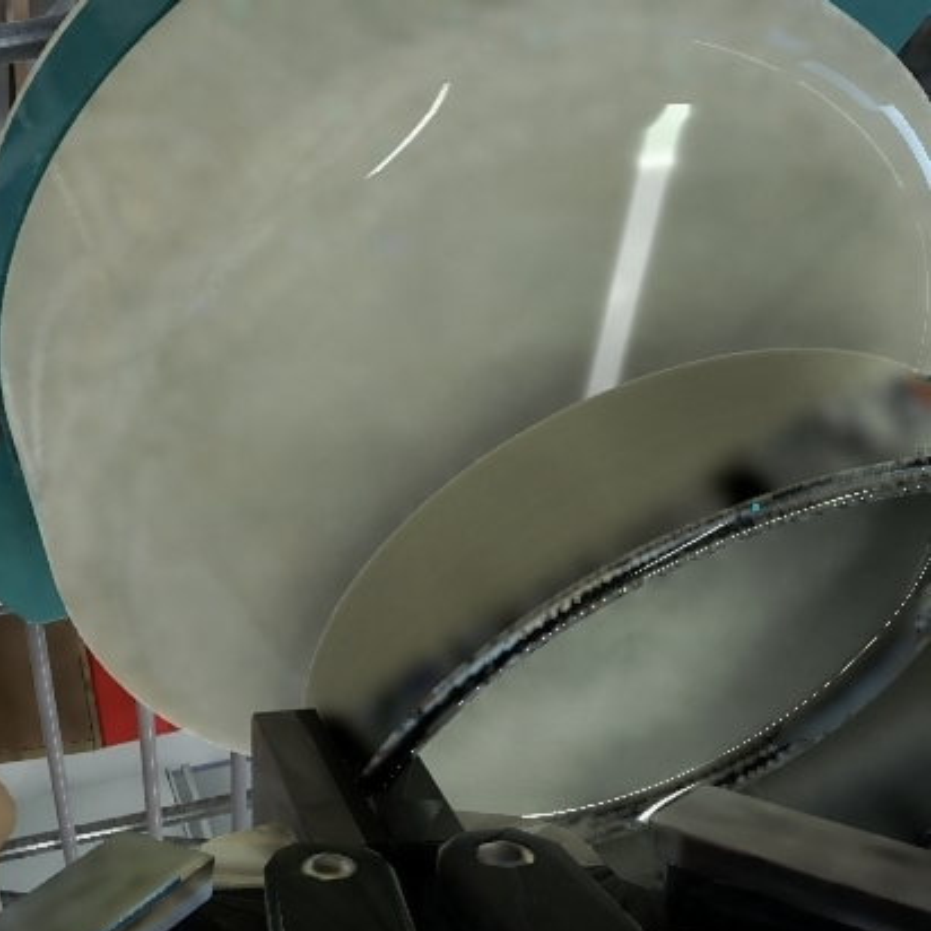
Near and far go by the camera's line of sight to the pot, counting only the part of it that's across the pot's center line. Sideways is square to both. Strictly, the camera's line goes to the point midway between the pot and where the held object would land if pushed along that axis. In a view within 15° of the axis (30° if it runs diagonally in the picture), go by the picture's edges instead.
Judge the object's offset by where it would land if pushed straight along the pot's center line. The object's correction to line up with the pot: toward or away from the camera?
Toward
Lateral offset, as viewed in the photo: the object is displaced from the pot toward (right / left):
Right
